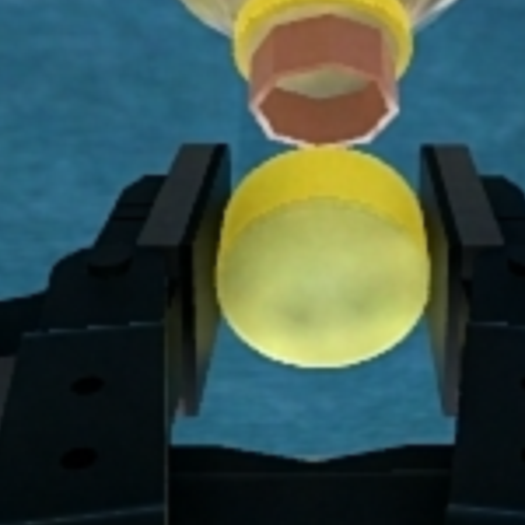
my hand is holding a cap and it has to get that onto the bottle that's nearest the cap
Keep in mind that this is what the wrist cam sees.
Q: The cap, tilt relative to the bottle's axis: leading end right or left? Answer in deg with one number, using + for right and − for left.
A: 0.2
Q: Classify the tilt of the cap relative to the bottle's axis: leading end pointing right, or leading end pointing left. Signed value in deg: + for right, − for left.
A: 0.2
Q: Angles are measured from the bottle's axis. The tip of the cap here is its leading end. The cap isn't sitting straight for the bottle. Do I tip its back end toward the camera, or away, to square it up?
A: Away
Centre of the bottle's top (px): [323, 108]
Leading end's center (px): [323, 227]
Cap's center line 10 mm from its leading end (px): [323, 271]
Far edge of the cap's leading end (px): [324, 306]
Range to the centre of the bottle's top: 16.9 cm
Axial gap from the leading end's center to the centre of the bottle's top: 21.3 mm
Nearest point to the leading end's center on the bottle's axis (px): [326, 226]
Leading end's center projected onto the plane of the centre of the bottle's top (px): [321, 109]
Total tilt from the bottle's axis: 23.5°
